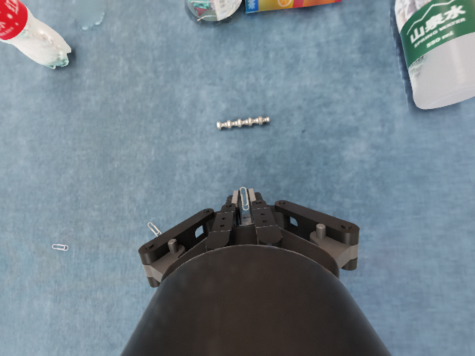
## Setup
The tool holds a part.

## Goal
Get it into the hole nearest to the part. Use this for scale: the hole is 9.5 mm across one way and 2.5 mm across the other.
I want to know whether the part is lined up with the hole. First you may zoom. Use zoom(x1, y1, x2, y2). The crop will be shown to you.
zoom(200, 150, 300, 250)
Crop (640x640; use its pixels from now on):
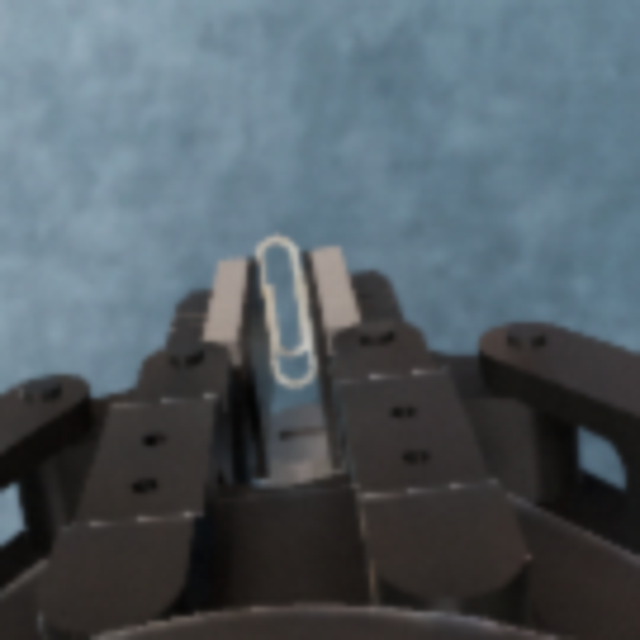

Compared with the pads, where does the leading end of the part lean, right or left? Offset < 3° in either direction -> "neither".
neither

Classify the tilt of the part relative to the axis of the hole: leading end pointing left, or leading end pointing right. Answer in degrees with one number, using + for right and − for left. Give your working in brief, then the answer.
Leading end at x=297, y=386
20 mm back along its center line: x=283, y=282
If it were straight, that would be at x=279, y=286
The difference has a component of 4.5 px right
At about 5.81 px/mm, that's 4.5 / 5.81 = 0.8 mm
Its tail end leans asin(0.8 / 20) = 2° that way, so its leading end points left
=> -2
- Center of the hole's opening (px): x=304, y=432
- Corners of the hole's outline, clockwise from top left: x=278, y=431, x=330, y=424, x=331, y=432, x=278, y=439
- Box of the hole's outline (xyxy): [278, 424, 331, 439]
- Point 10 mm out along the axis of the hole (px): x=296, y=384
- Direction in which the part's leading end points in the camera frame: [0.13, 0.95, 0.28]
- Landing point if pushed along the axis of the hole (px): x=304, y=424
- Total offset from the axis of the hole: 2.3 mm
